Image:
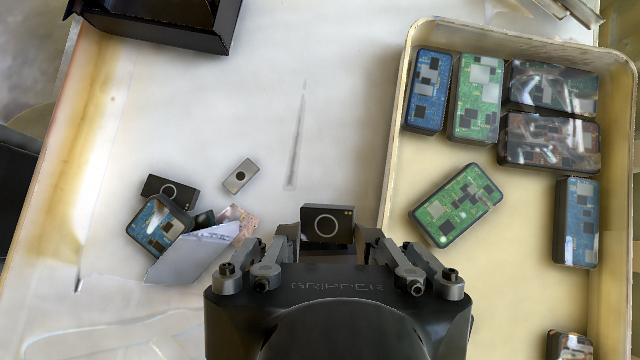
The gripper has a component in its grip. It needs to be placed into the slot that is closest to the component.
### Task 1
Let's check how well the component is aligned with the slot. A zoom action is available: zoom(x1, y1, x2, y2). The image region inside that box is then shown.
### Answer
zoom(260, 170, 370, 280)
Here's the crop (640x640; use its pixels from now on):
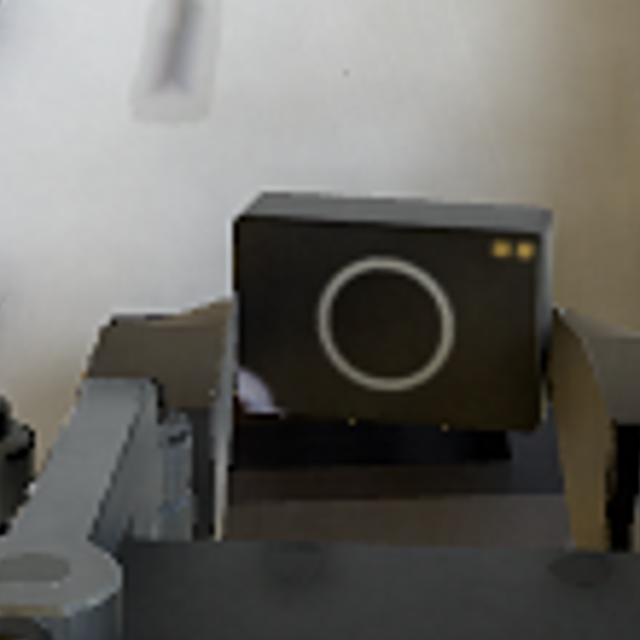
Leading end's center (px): (393,407)
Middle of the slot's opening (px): (353,443)
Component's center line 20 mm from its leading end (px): (394,243)
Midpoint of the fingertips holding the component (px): (389,316)
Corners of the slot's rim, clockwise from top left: (200,426), (503,417), (512,461), (195,471)
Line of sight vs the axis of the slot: 63.3°
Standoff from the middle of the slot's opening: 4.8 mm
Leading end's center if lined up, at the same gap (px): (352,406)
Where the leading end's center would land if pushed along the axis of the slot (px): (394,444)
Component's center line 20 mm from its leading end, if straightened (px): (390,247)

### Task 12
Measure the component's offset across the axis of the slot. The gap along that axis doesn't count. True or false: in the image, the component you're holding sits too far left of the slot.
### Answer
False

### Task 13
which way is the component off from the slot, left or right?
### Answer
right

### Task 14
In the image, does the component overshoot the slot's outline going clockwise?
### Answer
Yes.

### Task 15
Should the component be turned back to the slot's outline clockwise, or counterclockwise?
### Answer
counterclockwise

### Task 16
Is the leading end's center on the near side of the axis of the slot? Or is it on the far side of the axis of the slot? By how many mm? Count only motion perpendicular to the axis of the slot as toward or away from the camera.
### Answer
Near side, 0.5 mm

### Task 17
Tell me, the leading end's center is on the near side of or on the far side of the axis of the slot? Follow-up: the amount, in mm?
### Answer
Near side, 0.5 mm

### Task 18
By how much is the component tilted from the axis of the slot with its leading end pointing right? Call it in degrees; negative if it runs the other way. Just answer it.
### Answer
-1.5

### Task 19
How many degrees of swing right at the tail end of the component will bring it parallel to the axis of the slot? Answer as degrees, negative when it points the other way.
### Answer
-1.5

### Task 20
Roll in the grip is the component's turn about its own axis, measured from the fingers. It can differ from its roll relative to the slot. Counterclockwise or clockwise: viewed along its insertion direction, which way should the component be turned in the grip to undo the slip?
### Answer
It should be turned counterclockwise in the grip.

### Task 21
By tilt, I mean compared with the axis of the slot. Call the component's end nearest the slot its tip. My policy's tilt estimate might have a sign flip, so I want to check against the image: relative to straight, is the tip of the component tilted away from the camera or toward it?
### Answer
The tip is tilted toward the camera.
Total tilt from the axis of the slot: 4.7°
